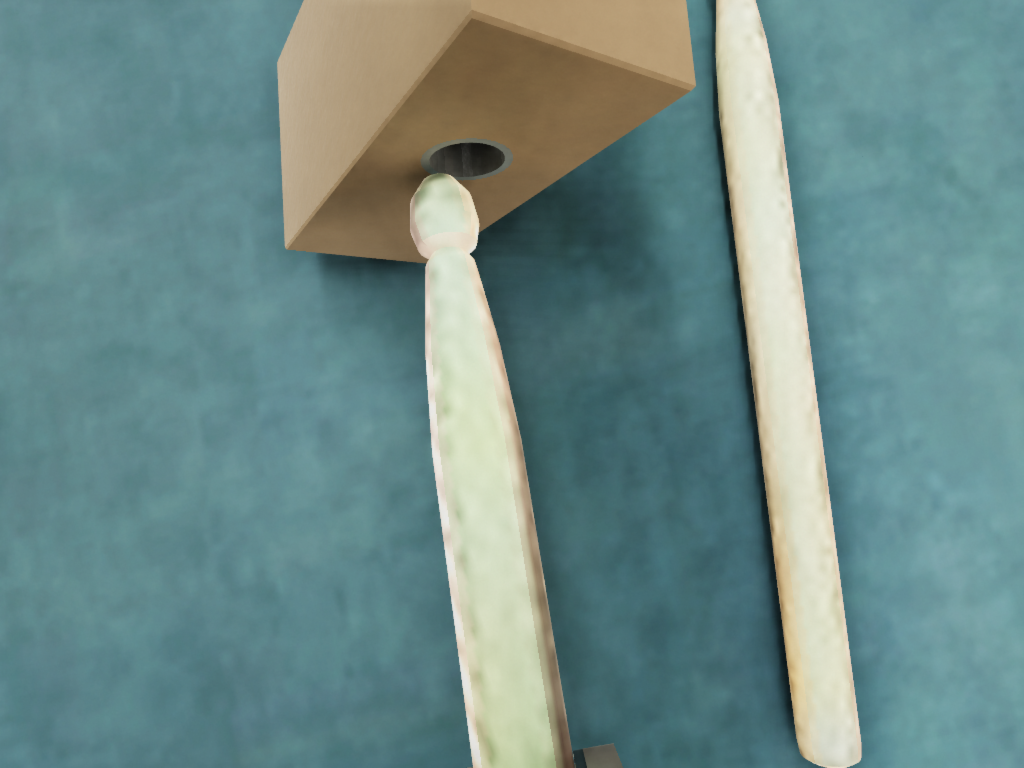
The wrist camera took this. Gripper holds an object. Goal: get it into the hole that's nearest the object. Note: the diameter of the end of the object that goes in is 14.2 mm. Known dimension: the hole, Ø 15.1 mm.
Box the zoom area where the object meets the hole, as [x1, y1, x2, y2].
[280, 80, 620, 420]
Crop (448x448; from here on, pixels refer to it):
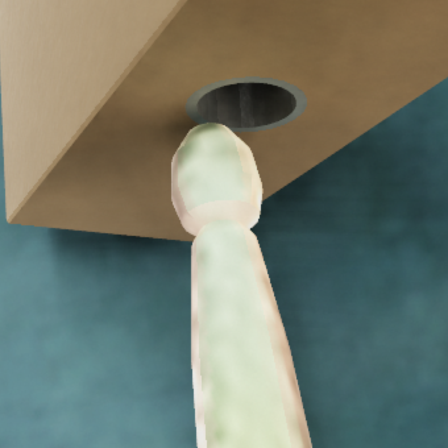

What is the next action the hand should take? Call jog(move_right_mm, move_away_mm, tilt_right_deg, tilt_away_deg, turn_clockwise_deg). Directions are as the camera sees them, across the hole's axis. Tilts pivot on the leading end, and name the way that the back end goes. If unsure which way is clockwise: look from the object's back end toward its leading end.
jog(6.2, -3.4, -4, 10, 0)
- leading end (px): (207, 126)
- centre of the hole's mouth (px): (246, 106)
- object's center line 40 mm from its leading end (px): (243, 369)
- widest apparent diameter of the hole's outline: 100 px
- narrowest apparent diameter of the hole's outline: 45 px
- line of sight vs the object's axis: 56°
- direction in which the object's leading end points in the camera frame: [-0.16, -0.95, 0.27]
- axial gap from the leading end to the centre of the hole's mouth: 1 mm
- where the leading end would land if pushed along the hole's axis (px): (206, 118)
